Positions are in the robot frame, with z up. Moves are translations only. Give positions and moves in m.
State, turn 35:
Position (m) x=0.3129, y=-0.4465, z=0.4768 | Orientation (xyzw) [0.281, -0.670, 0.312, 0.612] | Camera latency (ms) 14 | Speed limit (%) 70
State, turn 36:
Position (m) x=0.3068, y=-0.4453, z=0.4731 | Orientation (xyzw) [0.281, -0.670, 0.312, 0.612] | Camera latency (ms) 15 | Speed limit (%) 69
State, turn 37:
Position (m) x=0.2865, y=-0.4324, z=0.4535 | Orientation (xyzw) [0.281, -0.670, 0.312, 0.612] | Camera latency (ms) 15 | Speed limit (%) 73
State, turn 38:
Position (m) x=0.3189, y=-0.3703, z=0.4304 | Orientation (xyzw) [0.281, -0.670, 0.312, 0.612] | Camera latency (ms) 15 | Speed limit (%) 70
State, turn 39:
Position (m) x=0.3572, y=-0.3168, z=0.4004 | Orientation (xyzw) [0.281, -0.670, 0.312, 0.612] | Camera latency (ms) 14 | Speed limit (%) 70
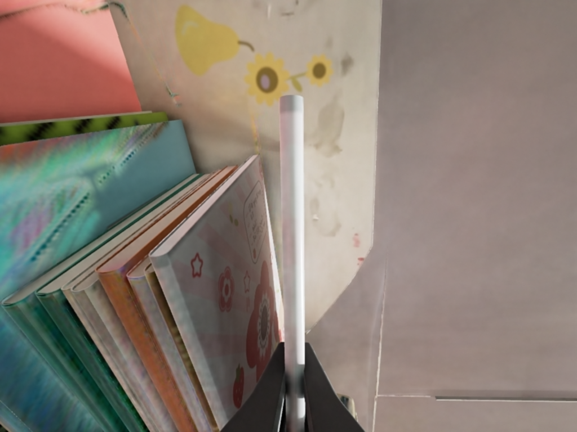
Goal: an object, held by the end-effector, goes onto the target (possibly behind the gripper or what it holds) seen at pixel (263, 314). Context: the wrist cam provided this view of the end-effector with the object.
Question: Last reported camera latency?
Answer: 14 ms
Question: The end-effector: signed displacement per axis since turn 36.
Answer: x=0.0504, y=0.1285, z=-0.0727
